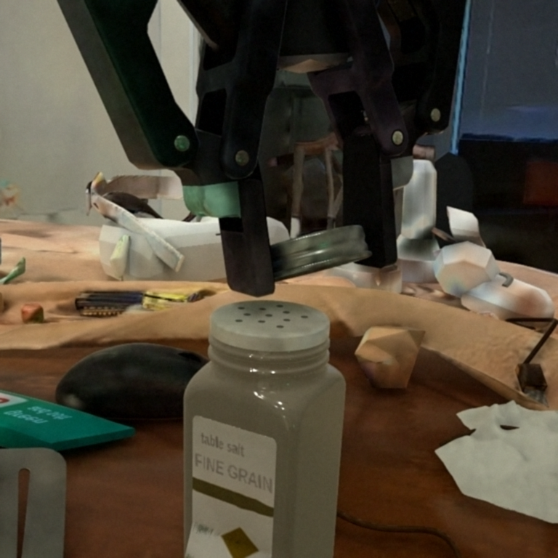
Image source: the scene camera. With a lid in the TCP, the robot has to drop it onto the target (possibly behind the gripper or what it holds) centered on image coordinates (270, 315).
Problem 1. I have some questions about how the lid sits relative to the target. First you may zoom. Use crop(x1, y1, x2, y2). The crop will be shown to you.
crop(160, 150, 440, 430)
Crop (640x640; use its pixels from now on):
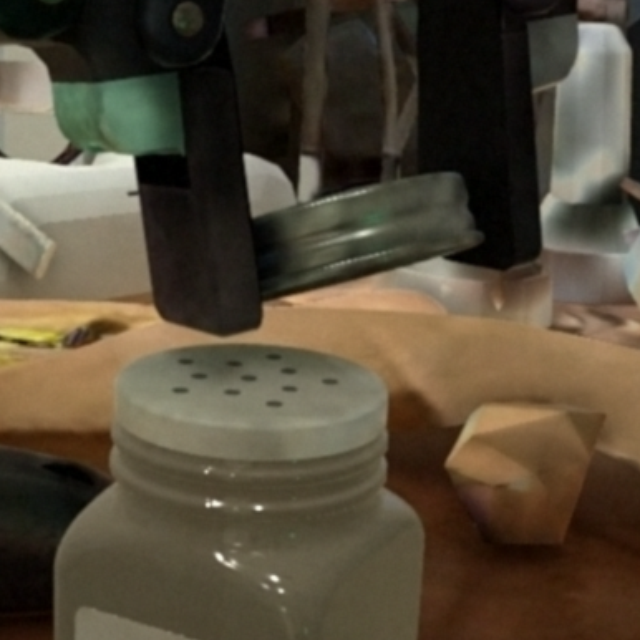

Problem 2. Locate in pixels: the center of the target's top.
[252, 378]

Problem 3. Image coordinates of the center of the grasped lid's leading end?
[344, 278]

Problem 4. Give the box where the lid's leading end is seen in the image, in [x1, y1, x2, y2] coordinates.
[206, 241, 485, 314]

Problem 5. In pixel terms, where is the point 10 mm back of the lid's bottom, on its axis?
[328, 216]

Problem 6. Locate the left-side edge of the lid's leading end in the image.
[204, 314]

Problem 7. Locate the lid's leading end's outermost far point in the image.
[351, 281]

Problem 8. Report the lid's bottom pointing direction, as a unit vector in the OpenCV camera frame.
[0.25, 0.97, -0.03]

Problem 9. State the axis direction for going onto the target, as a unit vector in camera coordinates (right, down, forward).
[-0.04, 0.97, 0.24]

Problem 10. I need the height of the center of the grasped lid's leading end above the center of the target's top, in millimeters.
10.2

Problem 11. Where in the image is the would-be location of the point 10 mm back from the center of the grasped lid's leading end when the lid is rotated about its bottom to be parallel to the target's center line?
[348, 215]

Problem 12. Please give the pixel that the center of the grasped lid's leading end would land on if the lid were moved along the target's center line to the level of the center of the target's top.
[341, 341]

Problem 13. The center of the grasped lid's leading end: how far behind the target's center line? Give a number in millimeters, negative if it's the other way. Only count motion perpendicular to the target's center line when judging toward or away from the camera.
21.5

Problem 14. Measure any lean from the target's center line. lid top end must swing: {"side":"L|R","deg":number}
{"side":"R","deg":17.2}

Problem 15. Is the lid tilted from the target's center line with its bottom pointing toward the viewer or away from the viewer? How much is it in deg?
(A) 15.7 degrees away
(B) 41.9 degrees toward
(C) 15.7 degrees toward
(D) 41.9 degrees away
C

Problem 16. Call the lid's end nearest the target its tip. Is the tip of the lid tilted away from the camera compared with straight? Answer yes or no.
no
